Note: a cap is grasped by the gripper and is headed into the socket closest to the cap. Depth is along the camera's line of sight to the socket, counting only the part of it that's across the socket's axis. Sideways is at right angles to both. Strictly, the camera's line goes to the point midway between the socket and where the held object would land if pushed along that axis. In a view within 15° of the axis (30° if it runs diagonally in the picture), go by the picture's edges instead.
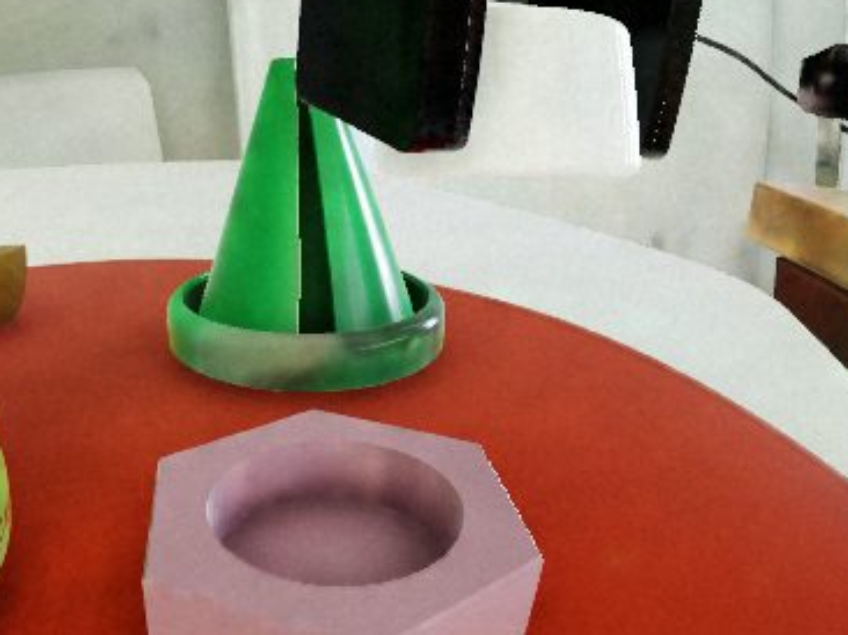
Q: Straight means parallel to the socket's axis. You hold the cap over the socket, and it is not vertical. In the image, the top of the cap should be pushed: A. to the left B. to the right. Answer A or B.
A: B
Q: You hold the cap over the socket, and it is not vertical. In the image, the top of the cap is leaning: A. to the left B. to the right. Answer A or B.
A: A
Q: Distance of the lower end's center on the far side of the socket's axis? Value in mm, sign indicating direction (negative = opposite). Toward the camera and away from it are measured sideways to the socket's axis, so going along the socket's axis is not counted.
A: 8.3
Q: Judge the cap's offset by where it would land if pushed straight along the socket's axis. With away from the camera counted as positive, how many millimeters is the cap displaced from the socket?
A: 8.3 mm
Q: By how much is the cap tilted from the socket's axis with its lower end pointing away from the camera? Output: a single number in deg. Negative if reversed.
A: -8
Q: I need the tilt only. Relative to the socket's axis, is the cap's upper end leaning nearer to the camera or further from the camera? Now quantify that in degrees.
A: Further, 8°
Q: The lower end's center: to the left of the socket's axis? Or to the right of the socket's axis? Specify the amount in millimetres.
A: Right, 18.1 mm
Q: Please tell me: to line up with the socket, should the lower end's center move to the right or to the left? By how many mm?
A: Left, 18.1 mm
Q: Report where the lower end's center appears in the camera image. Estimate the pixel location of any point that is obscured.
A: (506, 173)
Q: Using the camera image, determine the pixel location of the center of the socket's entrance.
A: (336, 503)
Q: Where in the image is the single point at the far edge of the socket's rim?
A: (351, 441)
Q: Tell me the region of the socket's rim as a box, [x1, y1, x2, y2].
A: [206, 440, 464, 586]
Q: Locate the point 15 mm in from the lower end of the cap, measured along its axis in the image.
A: (495, 40)
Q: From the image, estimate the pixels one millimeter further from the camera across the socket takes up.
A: 4.5
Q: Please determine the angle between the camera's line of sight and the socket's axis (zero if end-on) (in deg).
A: 56°
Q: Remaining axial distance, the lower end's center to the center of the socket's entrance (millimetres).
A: 39.5 mm
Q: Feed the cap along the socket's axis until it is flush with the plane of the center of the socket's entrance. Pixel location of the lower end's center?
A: (479, 481)
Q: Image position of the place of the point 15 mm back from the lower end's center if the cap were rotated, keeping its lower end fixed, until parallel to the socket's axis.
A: (507, 38)
